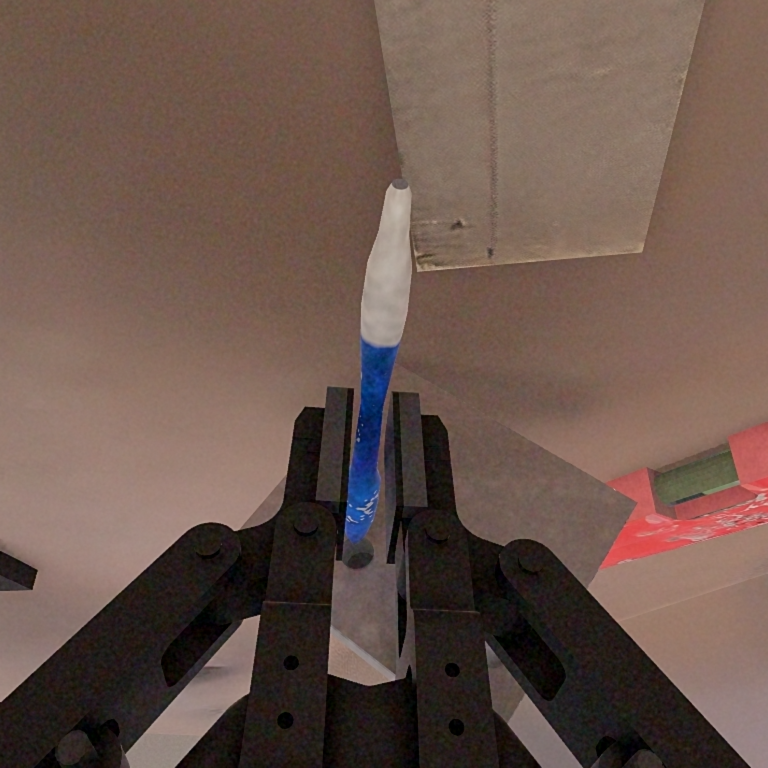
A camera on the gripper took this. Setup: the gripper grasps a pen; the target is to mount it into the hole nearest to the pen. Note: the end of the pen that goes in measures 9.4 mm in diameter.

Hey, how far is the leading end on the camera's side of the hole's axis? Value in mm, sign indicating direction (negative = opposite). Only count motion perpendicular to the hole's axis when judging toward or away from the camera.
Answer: -0.8

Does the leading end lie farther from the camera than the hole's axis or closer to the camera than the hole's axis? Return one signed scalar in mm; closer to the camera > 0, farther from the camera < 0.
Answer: -0.8

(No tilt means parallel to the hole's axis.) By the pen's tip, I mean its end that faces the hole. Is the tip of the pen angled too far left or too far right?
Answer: Too far left

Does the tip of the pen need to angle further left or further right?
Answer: Further right

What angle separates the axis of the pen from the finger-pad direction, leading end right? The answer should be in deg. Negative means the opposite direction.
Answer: 0.1

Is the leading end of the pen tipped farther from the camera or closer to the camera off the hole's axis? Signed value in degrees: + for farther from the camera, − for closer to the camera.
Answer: -1.4

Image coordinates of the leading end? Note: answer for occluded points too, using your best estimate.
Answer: (354, 542)

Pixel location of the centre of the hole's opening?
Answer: (356, 552)

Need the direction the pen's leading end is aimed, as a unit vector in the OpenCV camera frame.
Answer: [-0.09, 0.59, 0.81]

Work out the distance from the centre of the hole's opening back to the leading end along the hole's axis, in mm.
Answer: 7.7 mm

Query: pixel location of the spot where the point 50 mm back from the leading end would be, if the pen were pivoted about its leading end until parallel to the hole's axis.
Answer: (335, 484)

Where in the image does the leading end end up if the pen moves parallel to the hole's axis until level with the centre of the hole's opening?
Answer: (356, 550)
